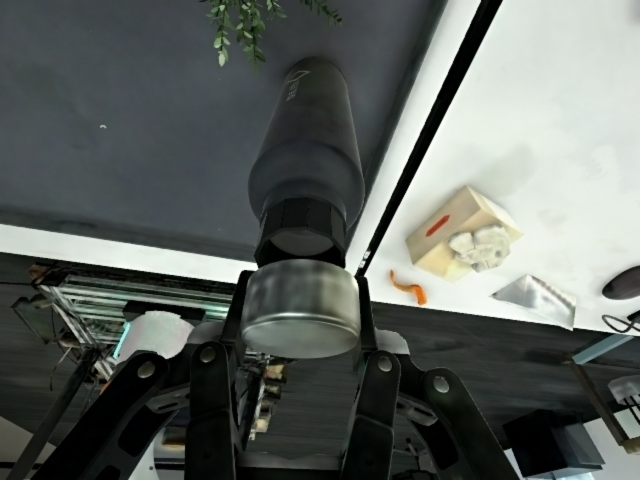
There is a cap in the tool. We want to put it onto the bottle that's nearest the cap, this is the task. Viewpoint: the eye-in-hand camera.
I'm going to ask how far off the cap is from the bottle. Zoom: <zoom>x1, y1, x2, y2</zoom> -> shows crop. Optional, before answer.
<zoom>190, 190, 370, 370</zoom>
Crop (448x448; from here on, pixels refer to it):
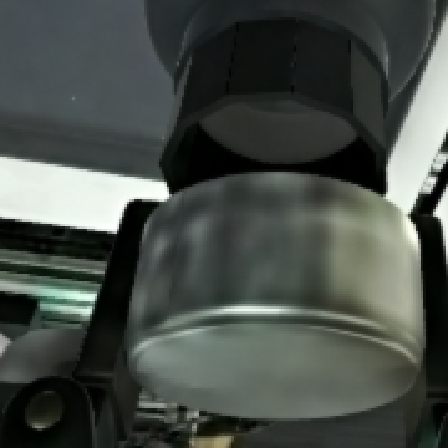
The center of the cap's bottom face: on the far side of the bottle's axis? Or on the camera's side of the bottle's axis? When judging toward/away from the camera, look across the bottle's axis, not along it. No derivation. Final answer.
far side
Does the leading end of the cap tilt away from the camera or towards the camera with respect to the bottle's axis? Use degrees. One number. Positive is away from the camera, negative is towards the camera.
-9
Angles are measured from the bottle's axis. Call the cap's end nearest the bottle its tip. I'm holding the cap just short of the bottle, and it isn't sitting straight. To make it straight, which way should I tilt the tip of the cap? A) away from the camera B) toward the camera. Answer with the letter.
A
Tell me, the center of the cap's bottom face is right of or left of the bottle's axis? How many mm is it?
2.3 mm right
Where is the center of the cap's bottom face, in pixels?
(282, 247)
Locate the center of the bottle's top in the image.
(274, 178)
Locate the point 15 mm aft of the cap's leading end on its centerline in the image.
(278, 325)
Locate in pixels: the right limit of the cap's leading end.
(416, 253)
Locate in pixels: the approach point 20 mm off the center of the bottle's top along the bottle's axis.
(267, 264)
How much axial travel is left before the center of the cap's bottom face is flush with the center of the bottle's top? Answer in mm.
12.3 mm
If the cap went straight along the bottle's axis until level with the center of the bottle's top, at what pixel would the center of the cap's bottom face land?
(285, 196)
